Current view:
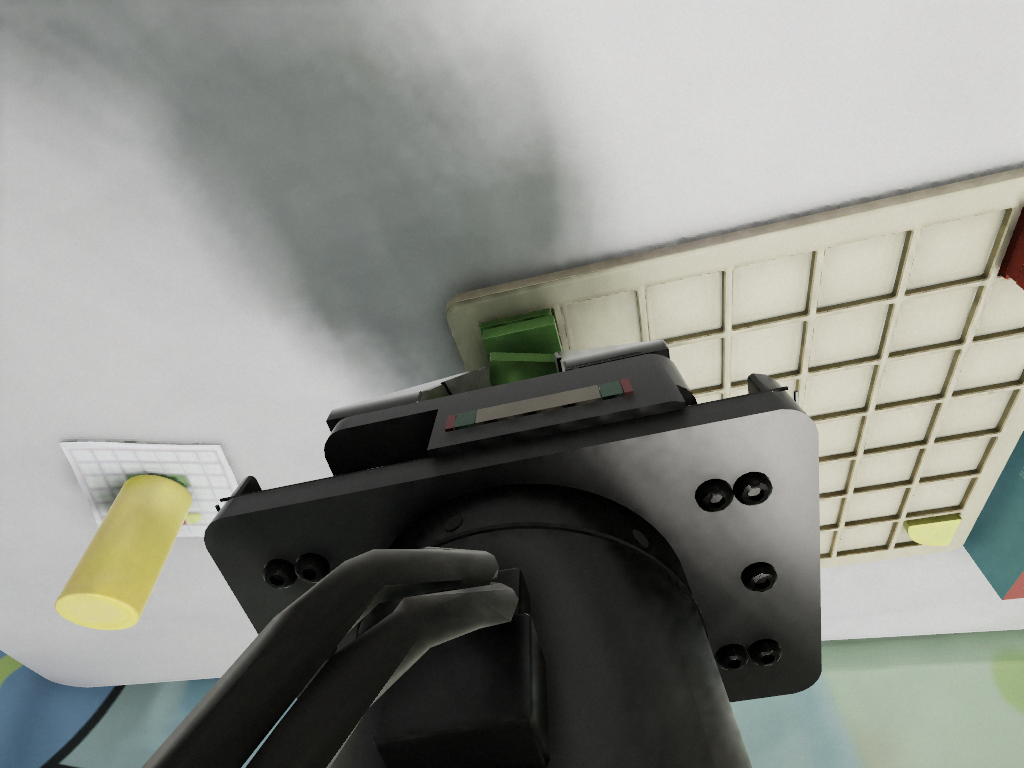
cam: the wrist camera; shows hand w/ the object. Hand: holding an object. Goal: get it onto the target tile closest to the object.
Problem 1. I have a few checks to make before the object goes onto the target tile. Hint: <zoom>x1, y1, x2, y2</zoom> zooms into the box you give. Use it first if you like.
<zoom>420, 310, 580, 470</zoom>
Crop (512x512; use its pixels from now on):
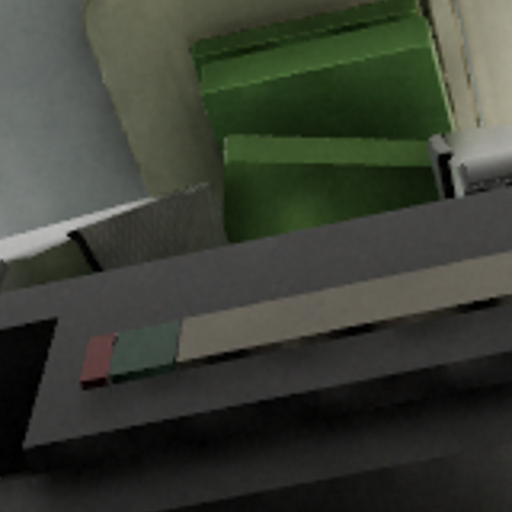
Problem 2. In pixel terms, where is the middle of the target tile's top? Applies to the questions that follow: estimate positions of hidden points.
(341, 157)
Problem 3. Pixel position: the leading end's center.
(340, 239)
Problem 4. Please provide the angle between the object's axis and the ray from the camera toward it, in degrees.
33
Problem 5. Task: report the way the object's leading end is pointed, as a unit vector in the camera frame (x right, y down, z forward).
[-0.01, -0.54, 0.84]
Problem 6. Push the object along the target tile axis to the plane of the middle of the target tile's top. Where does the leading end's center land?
(337, 180)
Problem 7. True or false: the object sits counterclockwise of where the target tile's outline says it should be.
False.
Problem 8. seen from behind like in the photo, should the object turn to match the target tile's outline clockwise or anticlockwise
anticlockwise
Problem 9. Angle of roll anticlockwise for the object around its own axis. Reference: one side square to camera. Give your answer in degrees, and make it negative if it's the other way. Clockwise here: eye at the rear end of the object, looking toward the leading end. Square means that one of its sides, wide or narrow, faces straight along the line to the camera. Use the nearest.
-5
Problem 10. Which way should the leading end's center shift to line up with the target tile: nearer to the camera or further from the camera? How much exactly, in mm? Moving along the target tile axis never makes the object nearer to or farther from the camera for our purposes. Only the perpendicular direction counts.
3.1 mm nearer
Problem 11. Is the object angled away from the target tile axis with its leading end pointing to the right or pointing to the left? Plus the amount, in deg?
0°
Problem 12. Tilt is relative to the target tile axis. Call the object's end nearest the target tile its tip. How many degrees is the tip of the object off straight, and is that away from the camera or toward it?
9°, away from the camera
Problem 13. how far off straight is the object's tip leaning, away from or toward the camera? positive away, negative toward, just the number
+9°
